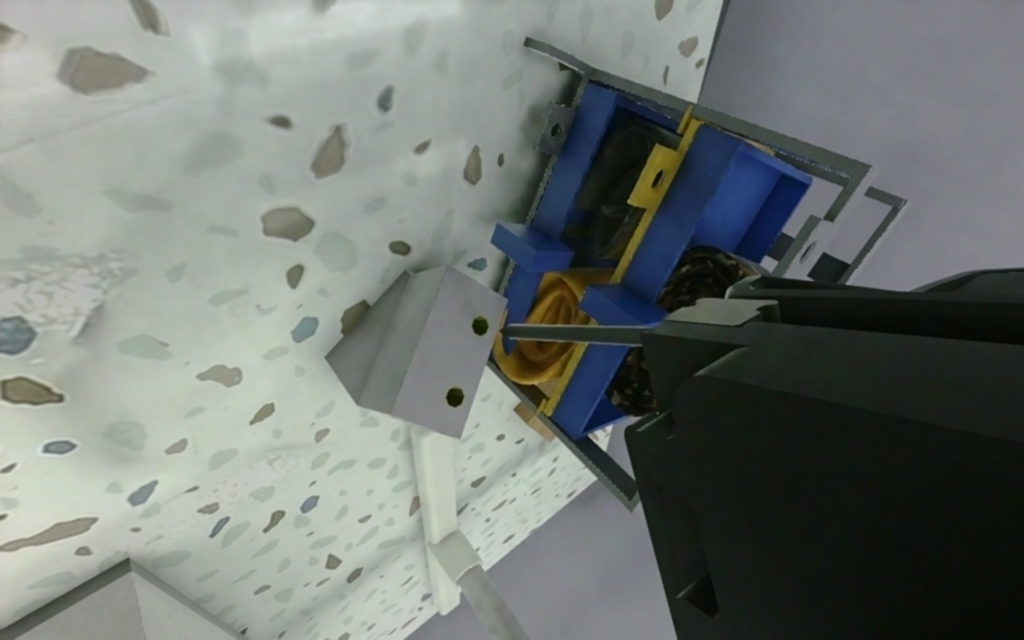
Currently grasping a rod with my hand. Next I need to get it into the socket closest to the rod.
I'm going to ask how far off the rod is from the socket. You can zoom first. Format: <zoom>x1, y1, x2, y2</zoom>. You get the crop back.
<zoom>450, 270, 560, 380</zoom>
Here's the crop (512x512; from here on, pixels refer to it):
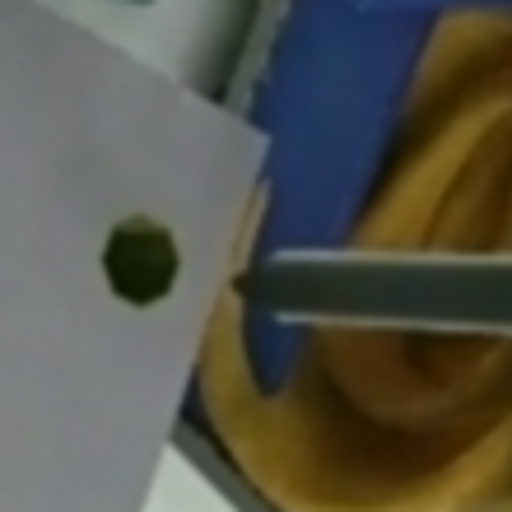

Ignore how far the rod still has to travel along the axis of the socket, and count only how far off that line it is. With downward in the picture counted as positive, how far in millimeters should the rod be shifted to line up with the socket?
-3.0 mm

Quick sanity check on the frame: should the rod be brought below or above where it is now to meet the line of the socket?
Above

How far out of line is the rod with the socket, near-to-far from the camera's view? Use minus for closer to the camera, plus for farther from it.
+2.8 mm

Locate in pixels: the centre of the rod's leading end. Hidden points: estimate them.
x=236, y=284

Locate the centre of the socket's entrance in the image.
x=141, y=260

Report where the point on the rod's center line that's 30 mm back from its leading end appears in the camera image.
x=440, y=291

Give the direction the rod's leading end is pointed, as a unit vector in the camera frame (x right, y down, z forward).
[-0.62, 0.00, 0.79]

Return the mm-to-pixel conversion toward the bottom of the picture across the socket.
9.7

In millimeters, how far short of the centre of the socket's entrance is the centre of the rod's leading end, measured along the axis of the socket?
12.6 mm

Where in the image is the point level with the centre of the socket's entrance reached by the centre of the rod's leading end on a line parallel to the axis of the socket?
x=166, y=288
